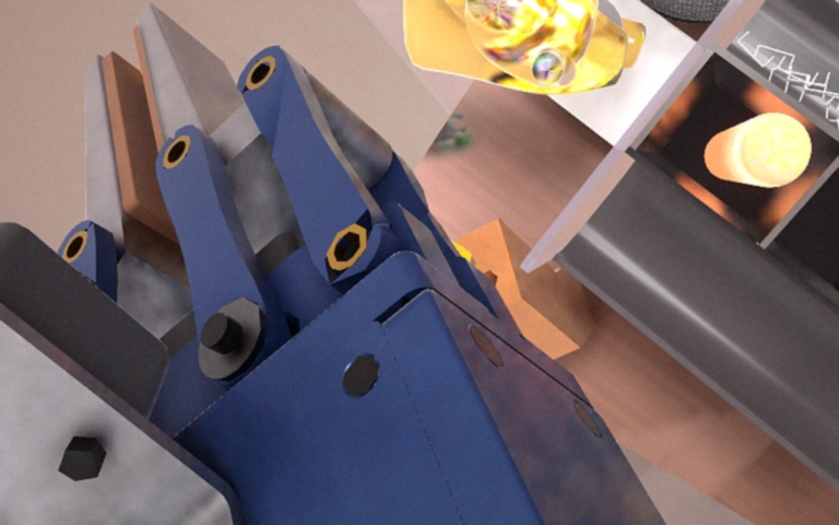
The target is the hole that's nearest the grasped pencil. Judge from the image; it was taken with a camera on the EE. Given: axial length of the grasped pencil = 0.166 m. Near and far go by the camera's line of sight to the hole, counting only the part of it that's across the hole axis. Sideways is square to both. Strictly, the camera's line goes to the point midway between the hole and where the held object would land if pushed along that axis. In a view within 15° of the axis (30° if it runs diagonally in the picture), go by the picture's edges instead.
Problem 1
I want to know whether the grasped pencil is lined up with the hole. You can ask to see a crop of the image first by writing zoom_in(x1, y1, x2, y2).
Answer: zoom_in(420, 220, 530, 330)
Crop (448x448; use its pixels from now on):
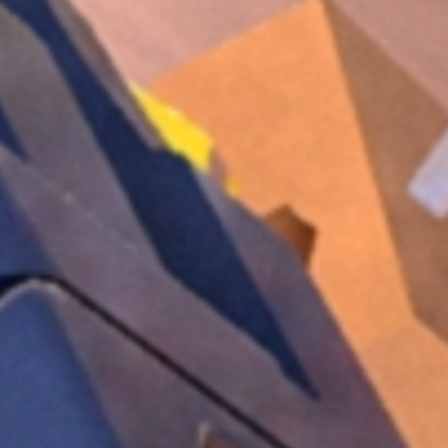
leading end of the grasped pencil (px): (232, 191)
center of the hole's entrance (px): (274, 251)
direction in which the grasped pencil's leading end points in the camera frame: [0.48, 0.26, 0.84]
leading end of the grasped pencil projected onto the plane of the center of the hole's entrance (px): (248, 204)

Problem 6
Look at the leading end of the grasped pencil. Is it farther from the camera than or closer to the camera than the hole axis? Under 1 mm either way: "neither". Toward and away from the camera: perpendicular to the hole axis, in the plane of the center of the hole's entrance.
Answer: farther

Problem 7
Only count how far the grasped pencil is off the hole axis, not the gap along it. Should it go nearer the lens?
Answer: Yes

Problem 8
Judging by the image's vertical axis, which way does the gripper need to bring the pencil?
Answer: Down

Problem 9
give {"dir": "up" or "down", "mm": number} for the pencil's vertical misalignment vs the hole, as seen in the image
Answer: {"dir": "up", "mm": 1.8}
